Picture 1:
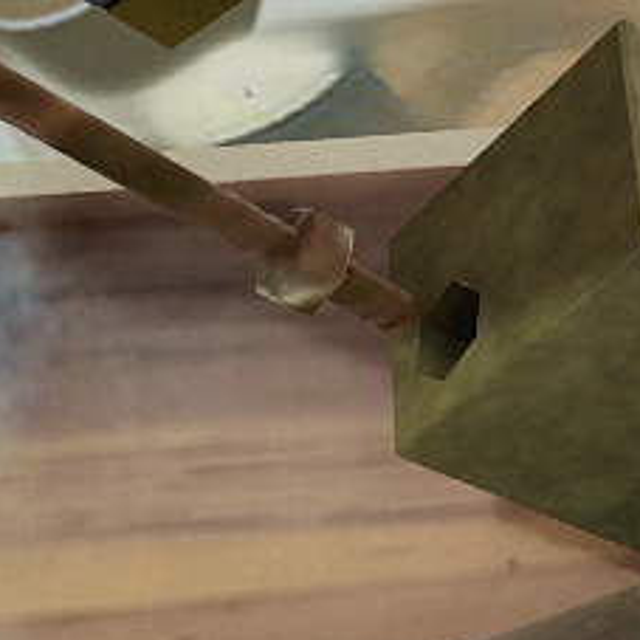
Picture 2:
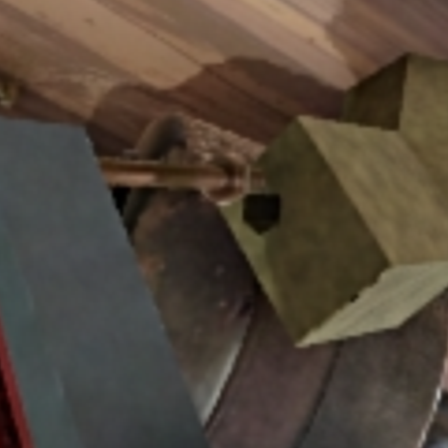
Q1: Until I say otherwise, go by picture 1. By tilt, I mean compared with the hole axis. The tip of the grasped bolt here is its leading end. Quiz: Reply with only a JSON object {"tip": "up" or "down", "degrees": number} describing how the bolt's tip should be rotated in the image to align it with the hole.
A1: {"tip": "up", "degrees": 5}

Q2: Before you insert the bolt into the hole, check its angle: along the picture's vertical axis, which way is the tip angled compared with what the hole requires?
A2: Down

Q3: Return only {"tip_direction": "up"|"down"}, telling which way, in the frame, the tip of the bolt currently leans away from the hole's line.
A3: {"tip_direction": "down"}

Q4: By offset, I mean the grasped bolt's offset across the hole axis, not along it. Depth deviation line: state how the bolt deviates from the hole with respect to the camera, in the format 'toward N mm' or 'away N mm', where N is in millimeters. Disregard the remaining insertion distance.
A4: away 6 mm

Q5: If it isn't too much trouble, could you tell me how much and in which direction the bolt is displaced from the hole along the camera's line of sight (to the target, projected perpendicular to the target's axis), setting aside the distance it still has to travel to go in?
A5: 6 mm away from the camera

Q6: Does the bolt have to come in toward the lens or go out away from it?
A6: in
